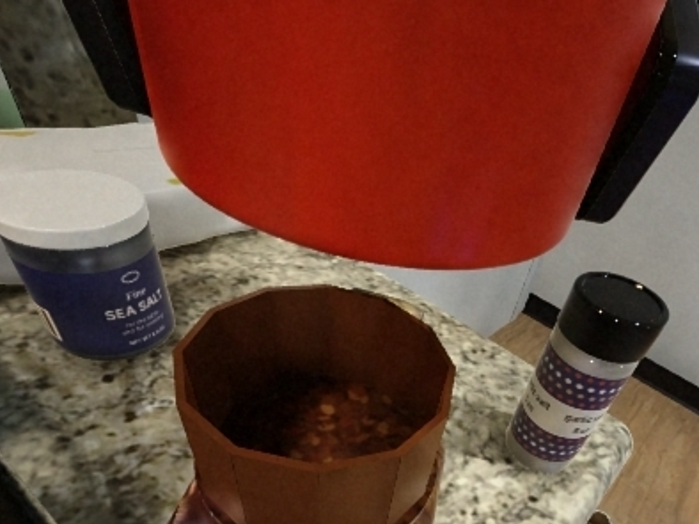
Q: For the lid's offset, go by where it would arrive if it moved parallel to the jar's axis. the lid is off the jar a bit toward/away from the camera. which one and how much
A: away, 6.3 mm

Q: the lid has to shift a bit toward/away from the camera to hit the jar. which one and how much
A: toward, 6.3 mm

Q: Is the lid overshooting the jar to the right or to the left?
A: right

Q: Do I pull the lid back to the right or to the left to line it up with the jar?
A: left

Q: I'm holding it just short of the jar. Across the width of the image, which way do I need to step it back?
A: To the left.
